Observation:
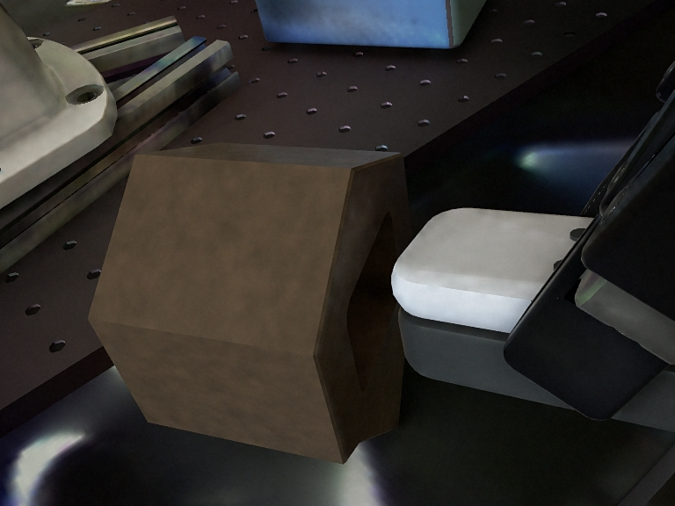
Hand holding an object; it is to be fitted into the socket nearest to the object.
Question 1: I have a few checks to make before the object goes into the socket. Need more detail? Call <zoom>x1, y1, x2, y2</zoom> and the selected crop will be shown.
<zoom>200, 80, 600, 480</zoom>
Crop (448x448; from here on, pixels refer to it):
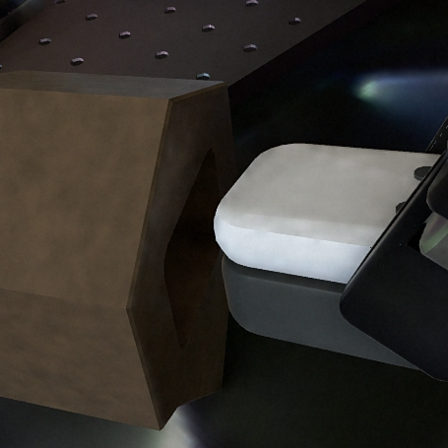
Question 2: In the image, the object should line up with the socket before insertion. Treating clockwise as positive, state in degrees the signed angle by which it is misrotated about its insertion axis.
+9°
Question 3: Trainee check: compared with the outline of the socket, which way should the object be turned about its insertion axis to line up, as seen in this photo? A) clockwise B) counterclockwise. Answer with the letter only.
B
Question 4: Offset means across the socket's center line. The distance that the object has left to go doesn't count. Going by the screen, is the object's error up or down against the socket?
The error is up on the screen.
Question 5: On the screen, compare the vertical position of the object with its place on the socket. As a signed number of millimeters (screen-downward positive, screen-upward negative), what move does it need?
+5 mm
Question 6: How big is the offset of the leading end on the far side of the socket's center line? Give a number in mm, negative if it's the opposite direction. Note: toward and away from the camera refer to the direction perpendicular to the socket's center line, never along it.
-10
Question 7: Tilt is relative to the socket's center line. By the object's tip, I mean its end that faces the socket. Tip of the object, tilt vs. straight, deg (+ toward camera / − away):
-11°
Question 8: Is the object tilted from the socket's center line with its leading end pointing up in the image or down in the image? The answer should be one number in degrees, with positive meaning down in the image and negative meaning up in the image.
-2
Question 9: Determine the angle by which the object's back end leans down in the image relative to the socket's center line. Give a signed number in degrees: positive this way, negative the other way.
2
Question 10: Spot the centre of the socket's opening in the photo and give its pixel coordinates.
[197, 246]
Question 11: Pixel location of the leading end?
[241, 230]
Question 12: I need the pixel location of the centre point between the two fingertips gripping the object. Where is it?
[422, 270]
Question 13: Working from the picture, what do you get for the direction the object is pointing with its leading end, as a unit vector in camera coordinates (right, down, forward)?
[-0.85, -0.11, 0.51]
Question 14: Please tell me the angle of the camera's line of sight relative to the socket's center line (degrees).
74°
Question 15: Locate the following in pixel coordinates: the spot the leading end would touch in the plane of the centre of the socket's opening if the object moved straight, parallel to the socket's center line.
[187, 223]
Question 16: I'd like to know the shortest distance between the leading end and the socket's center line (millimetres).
11 mm
